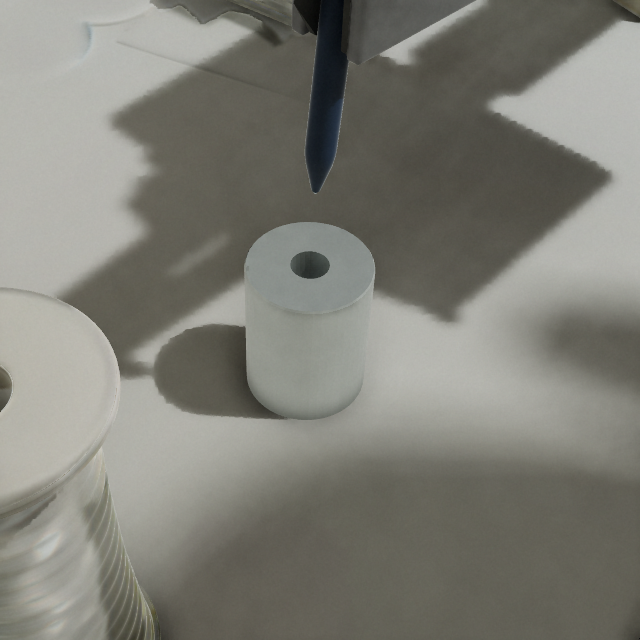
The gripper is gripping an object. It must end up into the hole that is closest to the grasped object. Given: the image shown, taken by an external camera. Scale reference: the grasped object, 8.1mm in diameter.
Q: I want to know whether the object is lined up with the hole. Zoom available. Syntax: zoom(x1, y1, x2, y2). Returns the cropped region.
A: zoom(170, 40, 470, 340)
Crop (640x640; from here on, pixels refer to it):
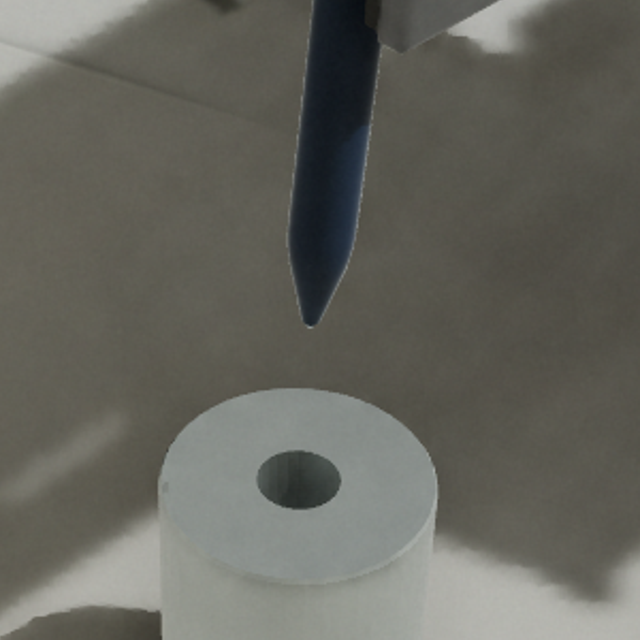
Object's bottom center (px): (309, 328)
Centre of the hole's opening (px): (298, 479)
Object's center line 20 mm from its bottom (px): (326, 190)
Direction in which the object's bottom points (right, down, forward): [-0.10, 0.72, 0.69]
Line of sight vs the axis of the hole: 46°
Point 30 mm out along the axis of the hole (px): (306, 304)
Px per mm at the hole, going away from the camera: 5.2
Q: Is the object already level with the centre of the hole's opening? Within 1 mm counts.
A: No
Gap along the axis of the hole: 29 mm
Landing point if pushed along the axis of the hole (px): (302, 496)
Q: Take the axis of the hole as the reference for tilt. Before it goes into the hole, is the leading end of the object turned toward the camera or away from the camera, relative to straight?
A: toward
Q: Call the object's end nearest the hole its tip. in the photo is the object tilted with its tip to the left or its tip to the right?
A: left
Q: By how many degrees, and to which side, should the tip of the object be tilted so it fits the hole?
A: 4° to the right
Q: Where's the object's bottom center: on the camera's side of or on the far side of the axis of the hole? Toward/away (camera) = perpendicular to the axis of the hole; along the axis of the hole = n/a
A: Camera's side
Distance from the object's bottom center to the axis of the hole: 3 mm
